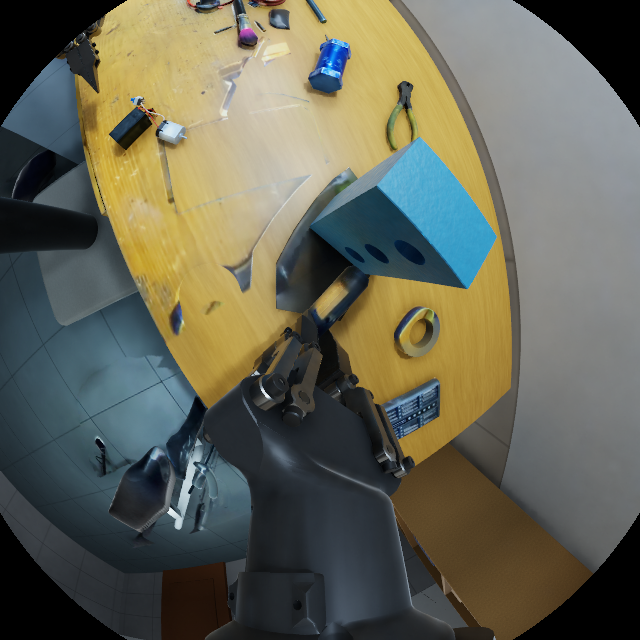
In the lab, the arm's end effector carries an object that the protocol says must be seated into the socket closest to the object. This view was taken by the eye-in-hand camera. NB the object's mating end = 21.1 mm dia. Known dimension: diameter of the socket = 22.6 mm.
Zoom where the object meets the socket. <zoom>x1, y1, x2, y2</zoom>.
<zoom>290, 220, 410, 340</zoom>
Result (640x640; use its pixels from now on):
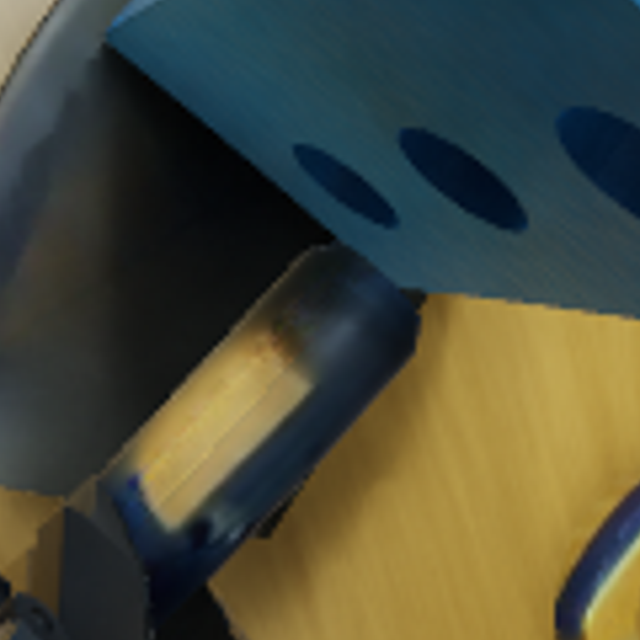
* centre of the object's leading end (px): (378, 281)
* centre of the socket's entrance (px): (462, 180)
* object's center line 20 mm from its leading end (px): (280, 388)
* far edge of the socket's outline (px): (448, 199)
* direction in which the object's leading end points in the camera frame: [0.68, -0.73, -0.07]

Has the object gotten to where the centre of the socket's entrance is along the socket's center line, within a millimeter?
no
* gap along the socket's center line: 1.95 cm
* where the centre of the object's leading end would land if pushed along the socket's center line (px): (460, 174)
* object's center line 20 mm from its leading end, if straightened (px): (291, 396)

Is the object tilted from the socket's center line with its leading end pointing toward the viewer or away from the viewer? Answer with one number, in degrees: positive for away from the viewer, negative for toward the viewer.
-2.7

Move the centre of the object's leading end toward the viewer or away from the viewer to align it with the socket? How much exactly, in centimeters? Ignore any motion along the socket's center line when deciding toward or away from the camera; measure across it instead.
Can't tell exactly from this view: probably between 0.40 cm toward and 0.70 cm away. A closer look or another angle would help.
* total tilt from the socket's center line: 5.9°
